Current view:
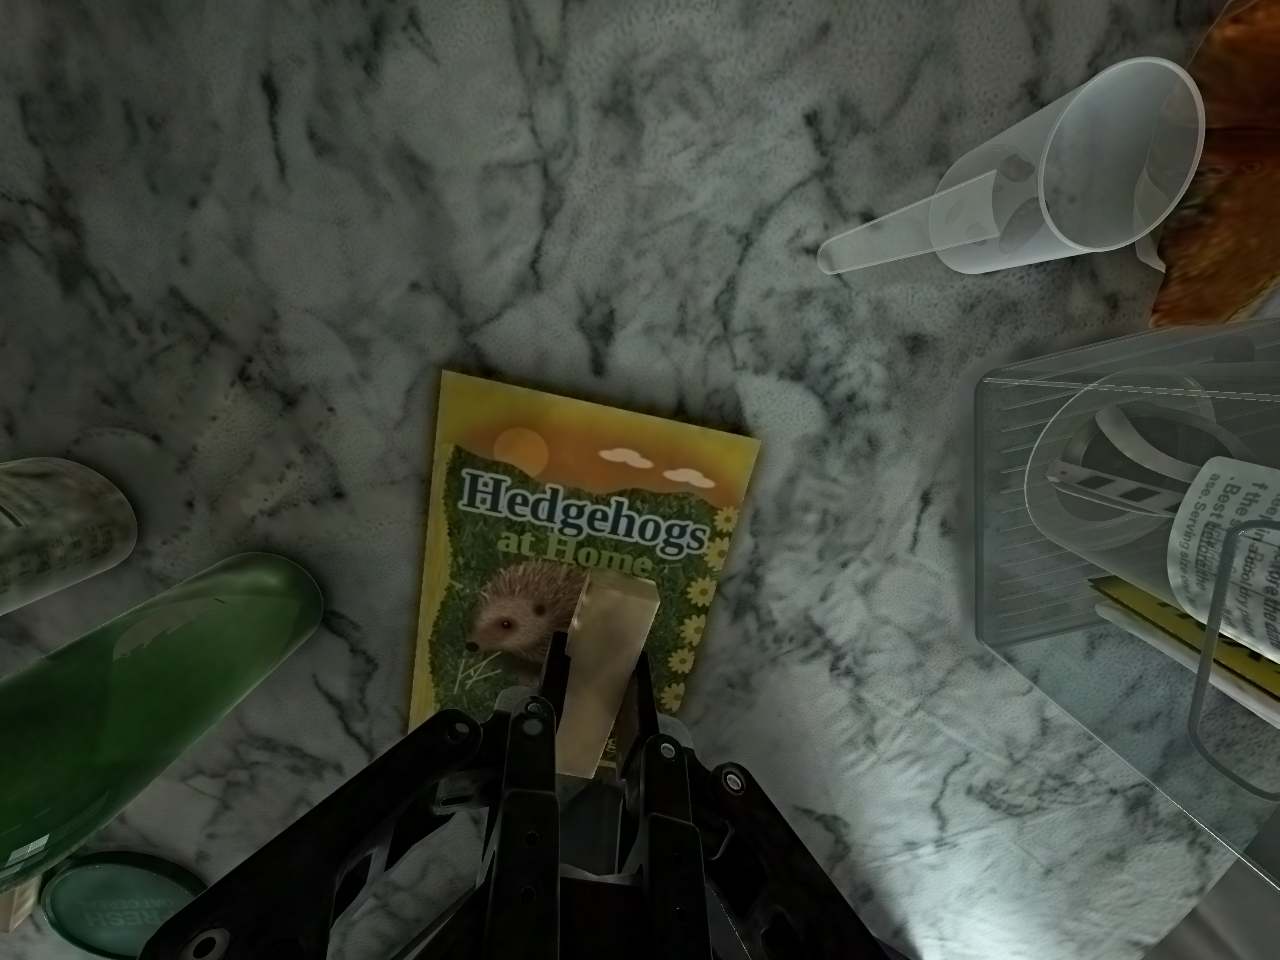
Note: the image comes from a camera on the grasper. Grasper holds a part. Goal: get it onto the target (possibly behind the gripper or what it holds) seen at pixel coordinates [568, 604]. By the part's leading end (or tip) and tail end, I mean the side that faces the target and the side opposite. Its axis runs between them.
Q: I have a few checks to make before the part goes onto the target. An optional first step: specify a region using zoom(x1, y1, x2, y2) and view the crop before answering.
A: zoom(230, 190, 1000, 960)
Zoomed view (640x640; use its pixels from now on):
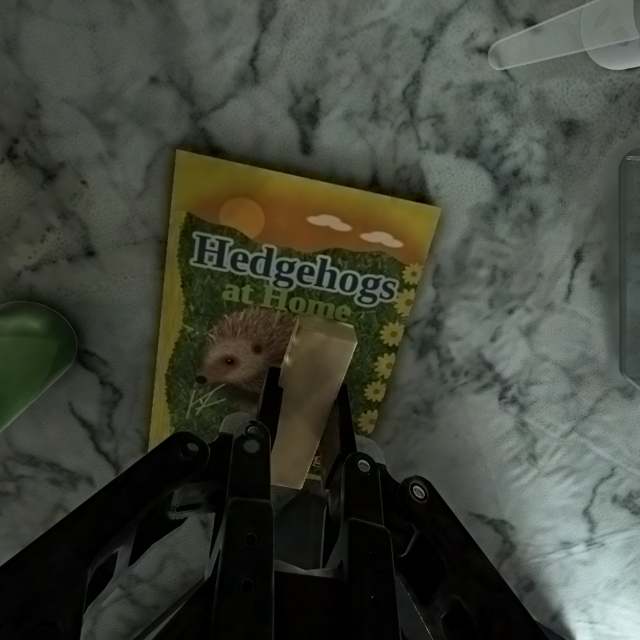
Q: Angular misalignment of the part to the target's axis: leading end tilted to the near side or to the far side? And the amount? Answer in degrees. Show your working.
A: Leading end at x=301, y=390
10 mm back along its center line: x=300, y=405
If it were straight, that would be at x=299, y=406
The difference has a component of 1.3 px to the near side
At about 1.93 px/mm, that's 1.3 / 1.93 = 0.7 mm
Its tail end leans asin(0.7 / 10) = 4° that way, so its leading end points to the far side
Answer: far side, 4°
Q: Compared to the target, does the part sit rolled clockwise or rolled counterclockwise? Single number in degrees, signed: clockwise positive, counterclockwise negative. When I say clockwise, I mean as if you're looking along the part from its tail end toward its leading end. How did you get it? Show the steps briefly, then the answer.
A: Across its leading end, its midline runs from x=274, y=384 to x=326, y=396
Matched to the target, that would run from x=273, y=386 to x=327, y=394
So it's rolled about 7° clockwise
Answer: 7
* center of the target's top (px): x=281, y=344
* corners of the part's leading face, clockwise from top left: x=299, y=309, x=353, y=324, x=302, y=462, x=251, y=451
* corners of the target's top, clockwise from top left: x=175, y=148, x=442, y=207, x=356, y=485, x=146, y=459
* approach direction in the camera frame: [-0.05, -0.29, 0.96]
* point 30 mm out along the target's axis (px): x=274, y=381
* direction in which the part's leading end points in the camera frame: [-0.09, -0.23, 0.97]
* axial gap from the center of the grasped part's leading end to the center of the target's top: 35.6 mm
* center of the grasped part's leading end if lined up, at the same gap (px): x=272, y=389
